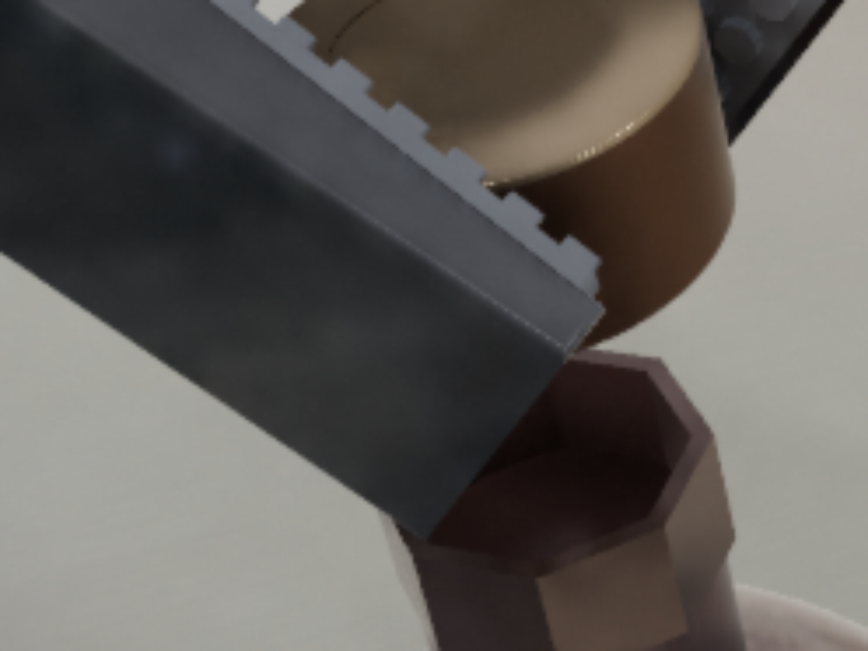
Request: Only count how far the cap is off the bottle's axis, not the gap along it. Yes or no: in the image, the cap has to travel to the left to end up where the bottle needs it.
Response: Yes
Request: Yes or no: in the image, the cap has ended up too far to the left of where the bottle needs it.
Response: No
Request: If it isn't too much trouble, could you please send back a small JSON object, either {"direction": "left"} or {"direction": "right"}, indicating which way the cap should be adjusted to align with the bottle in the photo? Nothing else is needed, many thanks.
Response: {"direction": "left"}
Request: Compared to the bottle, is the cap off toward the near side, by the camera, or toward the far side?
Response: Toward the near side, 1 mm.
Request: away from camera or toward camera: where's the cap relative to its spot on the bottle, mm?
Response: toward camera, 1 mm
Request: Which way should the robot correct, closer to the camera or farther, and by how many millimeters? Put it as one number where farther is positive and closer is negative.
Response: +1 mm
